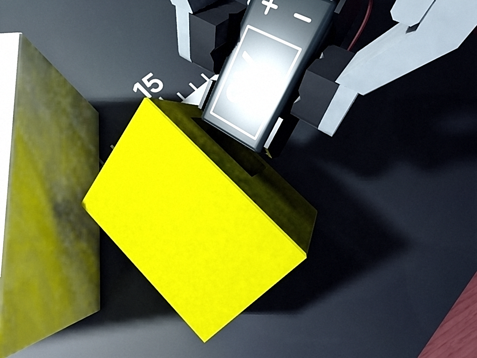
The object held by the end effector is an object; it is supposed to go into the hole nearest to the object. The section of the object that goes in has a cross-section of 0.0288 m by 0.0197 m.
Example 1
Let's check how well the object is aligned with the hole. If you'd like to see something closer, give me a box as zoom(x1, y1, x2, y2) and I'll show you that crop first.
zoom(170, 0, 460, 290)
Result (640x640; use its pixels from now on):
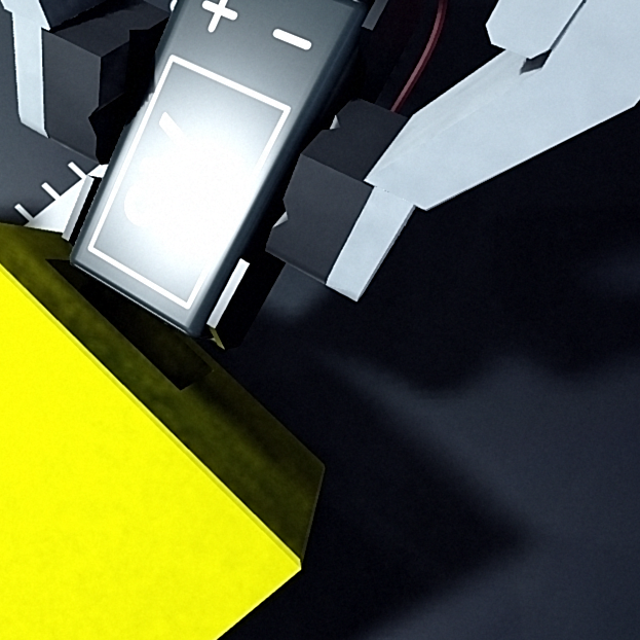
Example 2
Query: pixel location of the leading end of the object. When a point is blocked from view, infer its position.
(150, 307)
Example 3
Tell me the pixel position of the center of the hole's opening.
(135, 319)
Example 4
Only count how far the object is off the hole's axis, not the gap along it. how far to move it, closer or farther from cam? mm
farther, 3 mm
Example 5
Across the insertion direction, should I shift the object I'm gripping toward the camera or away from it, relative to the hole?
I should shift it away from the camera.
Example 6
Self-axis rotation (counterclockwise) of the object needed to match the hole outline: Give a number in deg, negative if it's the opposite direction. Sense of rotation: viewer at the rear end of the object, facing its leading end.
5
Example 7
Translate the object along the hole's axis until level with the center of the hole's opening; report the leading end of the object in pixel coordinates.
(135, 325)
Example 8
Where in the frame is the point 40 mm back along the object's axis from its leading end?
(270, 59)
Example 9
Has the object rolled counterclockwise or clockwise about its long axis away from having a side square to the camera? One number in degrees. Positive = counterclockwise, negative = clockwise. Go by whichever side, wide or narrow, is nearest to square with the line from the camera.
-22
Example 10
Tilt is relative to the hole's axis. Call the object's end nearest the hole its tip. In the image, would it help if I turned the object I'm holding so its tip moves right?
No
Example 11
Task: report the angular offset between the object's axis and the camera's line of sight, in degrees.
78 deg
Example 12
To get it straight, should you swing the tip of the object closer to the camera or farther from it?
farther
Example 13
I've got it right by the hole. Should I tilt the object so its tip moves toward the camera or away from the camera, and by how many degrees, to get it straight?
Tip away from the camera, 3°
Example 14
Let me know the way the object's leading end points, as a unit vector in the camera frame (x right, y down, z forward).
[-0.43, 0.84, 0.34]
